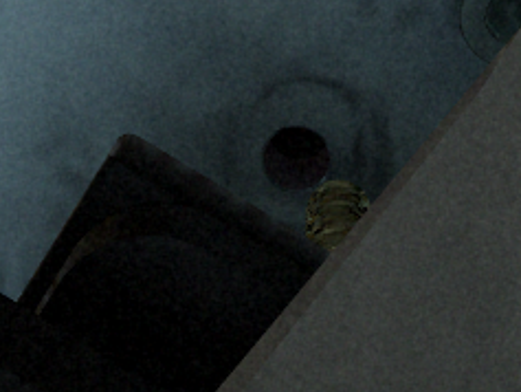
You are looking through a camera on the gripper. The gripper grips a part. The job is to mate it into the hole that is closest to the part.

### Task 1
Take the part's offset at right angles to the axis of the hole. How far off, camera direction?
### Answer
4.1 mm too far from the camera.
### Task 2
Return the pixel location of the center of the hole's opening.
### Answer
(296, 159)
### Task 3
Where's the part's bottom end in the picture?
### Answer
(341, 205)
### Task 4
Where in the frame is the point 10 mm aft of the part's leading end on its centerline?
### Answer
(340, 234)
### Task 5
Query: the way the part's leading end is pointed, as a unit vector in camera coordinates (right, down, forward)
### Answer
[0.06, -0.23, 0.97]
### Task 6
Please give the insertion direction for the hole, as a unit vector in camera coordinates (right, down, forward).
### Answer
[0.05, -0.23, 0.97]
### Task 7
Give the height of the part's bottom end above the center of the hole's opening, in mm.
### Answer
4.0 mm
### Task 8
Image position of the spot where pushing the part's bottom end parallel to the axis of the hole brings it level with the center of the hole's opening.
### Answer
(341, 193)
